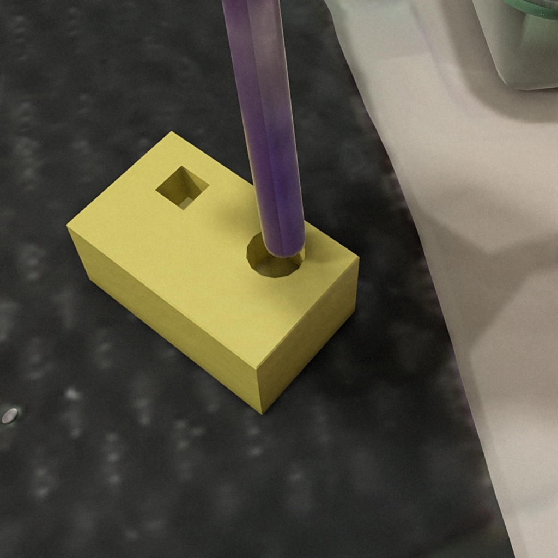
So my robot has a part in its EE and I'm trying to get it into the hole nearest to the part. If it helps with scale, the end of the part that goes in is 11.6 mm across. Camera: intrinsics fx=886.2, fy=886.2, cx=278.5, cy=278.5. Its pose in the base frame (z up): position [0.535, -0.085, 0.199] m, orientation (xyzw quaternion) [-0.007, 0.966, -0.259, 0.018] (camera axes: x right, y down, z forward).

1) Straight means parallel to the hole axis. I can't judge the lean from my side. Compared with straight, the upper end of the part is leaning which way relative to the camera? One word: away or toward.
away
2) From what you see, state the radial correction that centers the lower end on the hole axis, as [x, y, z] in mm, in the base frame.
[2.8, -0.4, 0.0]
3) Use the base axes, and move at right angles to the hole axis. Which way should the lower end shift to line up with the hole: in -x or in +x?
+x
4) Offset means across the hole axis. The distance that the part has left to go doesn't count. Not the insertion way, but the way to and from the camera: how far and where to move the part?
0.6 mm farther from the camera
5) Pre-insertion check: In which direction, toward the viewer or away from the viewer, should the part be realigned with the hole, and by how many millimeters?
Away from the viewer, 0.6 mm
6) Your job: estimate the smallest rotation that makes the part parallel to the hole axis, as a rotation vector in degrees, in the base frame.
[-7, -4, 0]
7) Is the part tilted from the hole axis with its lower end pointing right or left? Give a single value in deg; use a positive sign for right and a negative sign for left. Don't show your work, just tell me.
3
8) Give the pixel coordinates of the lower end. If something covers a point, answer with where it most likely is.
[285, 246]
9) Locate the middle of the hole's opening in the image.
[275, 252]
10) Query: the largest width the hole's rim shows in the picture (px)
59
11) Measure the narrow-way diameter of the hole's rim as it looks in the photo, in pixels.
50
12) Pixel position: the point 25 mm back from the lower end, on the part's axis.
[277, 182]
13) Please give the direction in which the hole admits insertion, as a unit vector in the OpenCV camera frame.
[0.03, 0.50, 0.86]
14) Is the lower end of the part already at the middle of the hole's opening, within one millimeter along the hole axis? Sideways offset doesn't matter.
no
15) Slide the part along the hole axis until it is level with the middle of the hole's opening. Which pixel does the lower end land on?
[286, 253]
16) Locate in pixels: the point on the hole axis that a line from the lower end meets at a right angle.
[275, 244]
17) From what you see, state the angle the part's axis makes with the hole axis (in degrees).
8
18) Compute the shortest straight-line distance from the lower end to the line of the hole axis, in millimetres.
2.9
